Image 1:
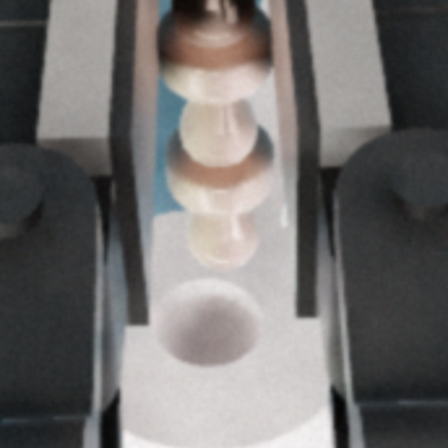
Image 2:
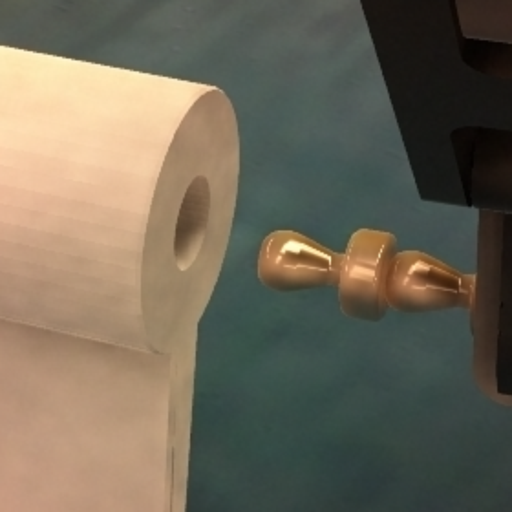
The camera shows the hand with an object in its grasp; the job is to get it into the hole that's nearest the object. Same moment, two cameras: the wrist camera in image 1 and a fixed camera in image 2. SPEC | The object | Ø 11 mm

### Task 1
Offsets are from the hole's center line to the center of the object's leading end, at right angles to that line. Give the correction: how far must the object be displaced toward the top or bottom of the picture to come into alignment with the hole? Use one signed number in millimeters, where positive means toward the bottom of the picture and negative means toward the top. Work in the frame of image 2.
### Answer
-2 mm
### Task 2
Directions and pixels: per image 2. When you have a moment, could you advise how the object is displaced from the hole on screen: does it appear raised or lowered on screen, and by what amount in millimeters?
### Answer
Lowered, 2 mm
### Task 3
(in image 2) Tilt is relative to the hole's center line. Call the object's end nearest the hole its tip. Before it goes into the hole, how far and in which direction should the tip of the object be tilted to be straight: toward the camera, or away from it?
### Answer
2° away from the camera
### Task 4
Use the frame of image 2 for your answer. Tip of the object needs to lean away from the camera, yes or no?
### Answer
Yes
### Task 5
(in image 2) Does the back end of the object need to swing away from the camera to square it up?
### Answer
No
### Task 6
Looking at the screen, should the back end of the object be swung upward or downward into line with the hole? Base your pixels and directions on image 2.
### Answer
downward
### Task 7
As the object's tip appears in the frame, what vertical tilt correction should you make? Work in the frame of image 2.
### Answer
Tip tilted up
